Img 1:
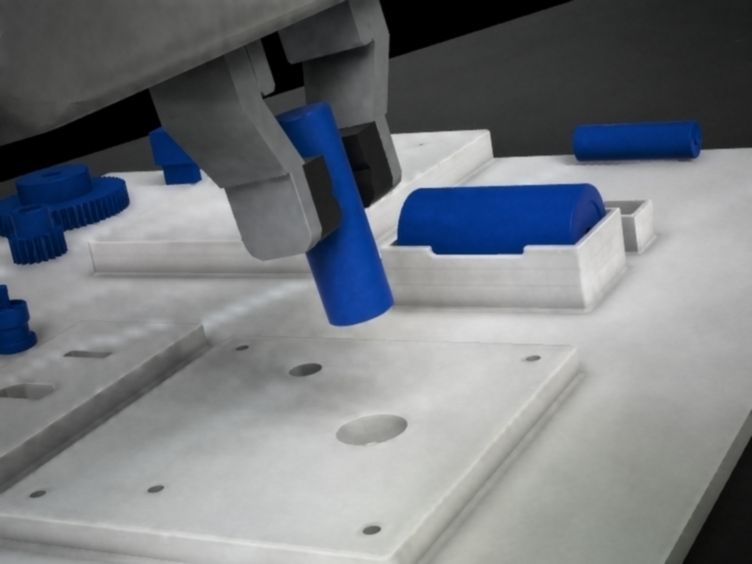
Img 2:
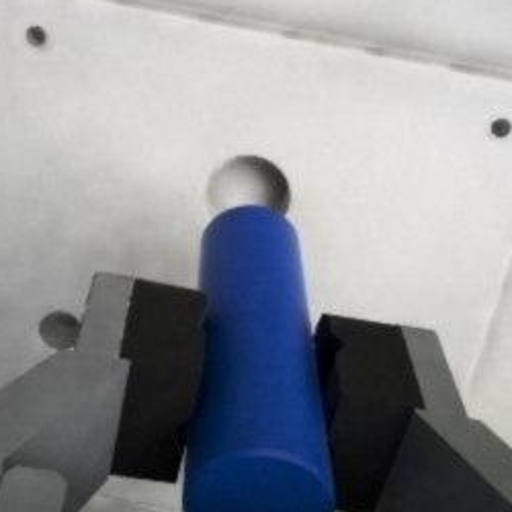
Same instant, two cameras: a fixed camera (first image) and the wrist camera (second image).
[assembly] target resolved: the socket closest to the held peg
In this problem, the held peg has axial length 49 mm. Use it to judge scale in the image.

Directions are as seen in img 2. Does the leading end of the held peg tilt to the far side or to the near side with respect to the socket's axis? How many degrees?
9° to the near side

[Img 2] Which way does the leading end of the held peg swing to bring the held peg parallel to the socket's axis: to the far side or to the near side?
Far side

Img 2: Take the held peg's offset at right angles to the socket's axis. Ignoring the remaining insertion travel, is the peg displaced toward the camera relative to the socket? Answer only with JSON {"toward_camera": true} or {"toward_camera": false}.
{"toward_camera": true}

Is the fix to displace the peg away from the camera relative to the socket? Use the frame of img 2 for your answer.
Yes

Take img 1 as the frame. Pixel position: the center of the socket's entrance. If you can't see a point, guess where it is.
(371, 428)

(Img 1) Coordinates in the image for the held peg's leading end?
(362, 313)

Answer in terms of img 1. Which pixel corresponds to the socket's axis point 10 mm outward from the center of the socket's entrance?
(364, 390)

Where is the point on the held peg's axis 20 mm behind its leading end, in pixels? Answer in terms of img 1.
(335, 233)

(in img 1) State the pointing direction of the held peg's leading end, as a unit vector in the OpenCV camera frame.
[0.30, 0.92, 0.25]

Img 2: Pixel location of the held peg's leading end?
(249, 246)

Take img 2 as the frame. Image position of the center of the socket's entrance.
(246, 197)

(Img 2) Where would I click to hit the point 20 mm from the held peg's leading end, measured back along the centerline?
(252, 327)

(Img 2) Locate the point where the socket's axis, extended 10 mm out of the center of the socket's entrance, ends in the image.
(247, 216)

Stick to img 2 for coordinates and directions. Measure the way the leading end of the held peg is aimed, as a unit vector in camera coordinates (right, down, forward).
[0.03, -0.41, 0.91]

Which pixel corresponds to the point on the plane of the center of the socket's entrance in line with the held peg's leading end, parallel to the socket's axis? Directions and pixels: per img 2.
(246, 183)

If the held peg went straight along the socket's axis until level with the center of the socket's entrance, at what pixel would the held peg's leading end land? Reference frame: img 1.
(382, 428)

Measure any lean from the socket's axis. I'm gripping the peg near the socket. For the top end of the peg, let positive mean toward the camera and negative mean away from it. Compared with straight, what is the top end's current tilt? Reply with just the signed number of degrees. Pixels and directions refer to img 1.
-3

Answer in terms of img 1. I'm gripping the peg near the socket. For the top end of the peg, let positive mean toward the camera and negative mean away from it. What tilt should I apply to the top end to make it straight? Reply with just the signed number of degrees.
3
